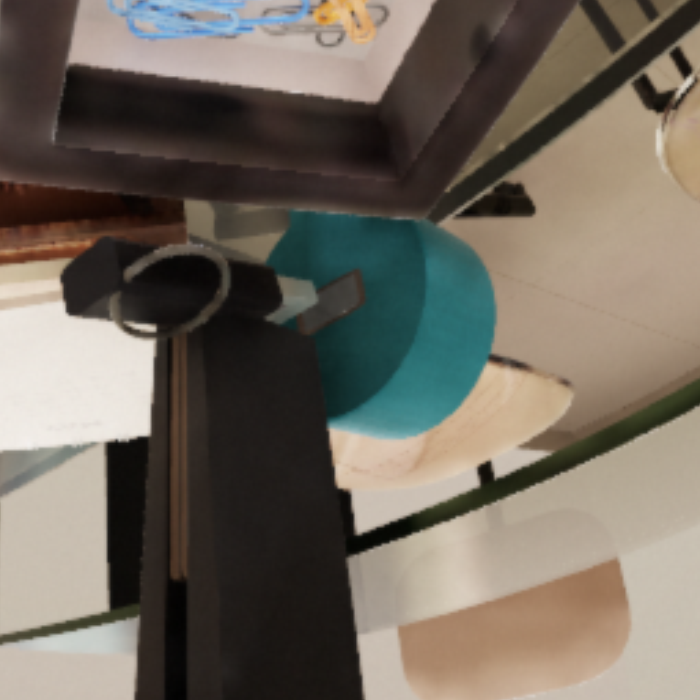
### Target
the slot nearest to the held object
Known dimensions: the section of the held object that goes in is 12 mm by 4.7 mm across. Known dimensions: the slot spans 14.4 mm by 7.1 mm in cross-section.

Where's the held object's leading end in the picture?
(291, 304)

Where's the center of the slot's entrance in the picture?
(329, 303)

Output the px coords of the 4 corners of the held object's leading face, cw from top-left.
(265, 307), (312, 279), (319, 301), (271, 329)

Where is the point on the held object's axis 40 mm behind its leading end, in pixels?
(125, 282)

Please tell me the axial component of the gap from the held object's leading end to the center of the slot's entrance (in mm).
12.2 mm

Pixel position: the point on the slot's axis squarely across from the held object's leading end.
(287, 286)

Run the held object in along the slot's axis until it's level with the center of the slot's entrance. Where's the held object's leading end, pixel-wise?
(334, 321)

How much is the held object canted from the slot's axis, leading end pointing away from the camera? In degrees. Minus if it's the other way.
+9

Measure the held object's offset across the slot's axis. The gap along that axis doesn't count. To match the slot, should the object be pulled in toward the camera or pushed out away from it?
Pushed out

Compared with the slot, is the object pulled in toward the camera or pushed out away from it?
Pulled in

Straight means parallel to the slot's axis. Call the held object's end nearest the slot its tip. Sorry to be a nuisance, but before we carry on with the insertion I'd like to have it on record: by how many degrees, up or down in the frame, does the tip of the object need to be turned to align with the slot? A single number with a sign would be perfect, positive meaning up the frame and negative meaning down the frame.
-9°

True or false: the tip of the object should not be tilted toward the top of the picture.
True

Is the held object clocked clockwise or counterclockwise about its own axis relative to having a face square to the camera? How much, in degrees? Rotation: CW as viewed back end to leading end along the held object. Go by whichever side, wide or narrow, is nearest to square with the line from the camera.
Counterclockwise, 31 degrees
